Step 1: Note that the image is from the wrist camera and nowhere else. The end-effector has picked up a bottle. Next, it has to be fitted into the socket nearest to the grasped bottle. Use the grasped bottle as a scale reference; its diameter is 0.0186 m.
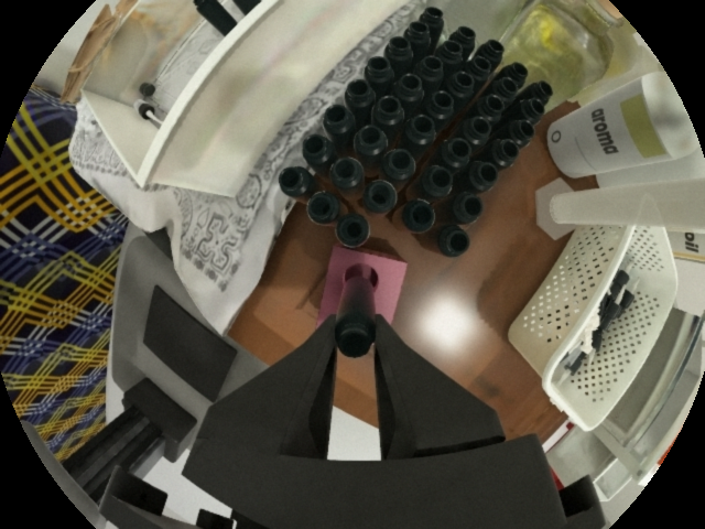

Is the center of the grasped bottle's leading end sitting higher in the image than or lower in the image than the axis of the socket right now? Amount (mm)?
lower, 4.8 mm
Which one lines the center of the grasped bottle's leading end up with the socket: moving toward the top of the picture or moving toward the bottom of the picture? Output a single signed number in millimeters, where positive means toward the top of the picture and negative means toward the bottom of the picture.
+4.8
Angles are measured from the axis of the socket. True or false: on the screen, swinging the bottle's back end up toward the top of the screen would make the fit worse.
False
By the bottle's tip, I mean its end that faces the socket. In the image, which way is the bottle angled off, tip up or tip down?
Tip up
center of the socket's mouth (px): (360, 281)
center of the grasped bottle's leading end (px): (358, 290)
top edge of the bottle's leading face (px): (358, 275)
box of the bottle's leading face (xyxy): [343, 275, 373, 304]
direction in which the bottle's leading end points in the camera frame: [0.05, -0.23, 0.97]
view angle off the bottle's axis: 19°
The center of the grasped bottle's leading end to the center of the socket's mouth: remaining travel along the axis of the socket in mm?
Hard to tell from nearly end-on: probably 0 to 8 mm. A side view would help.
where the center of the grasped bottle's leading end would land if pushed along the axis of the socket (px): (358, 288)
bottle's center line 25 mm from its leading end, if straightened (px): (356, 301)
